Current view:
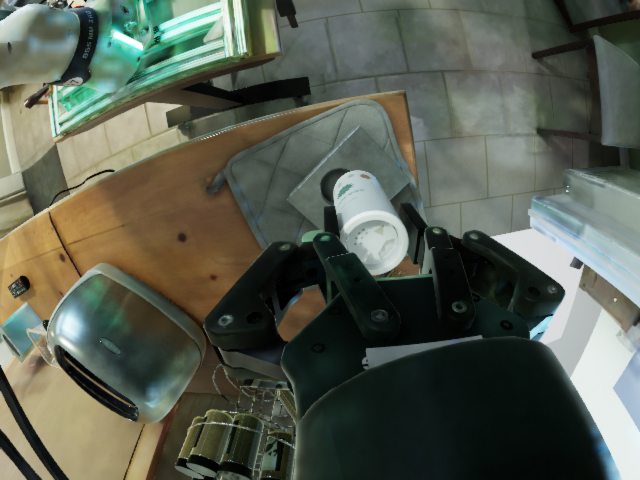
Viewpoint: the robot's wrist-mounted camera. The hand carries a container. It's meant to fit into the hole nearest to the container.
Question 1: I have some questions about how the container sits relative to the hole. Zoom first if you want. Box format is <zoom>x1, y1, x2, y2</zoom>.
<zoom>290, 100, 440, 250</zoom>
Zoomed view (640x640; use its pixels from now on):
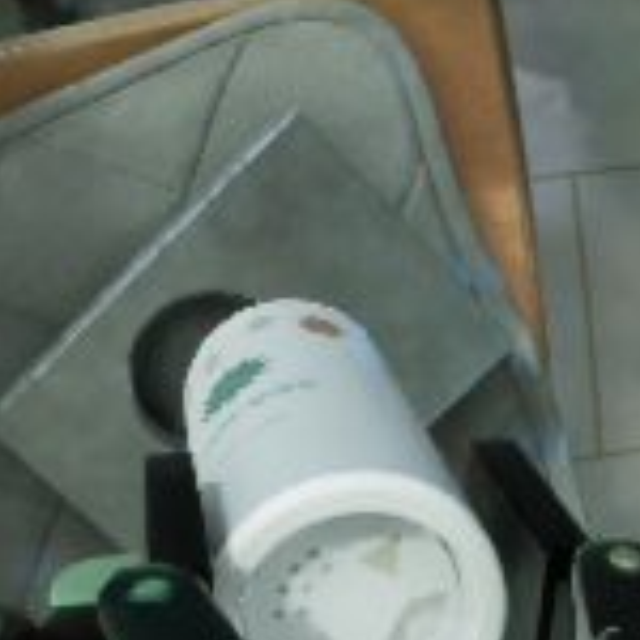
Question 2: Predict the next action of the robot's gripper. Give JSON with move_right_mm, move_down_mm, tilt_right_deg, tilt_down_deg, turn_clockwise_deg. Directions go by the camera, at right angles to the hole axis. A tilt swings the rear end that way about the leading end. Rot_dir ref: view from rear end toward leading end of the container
{"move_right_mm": -12.0, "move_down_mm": 12.7, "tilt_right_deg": -1, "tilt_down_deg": -5, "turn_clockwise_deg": 0}
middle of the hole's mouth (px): (213, 377)
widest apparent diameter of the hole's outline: 174 px
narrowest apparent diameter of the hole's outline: 167 px
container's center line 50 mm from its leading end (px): (319, 502)
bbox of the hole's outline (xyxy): [127, 291, 300, 459]
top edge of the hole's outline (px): (215, 291)
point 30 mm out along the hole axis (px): (218, 406)
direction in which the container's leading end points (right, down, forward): [0.02, -0.49, 0.87]
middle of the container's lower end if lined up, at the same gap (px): (225, 458)
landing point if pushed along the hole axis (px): (261, 330)
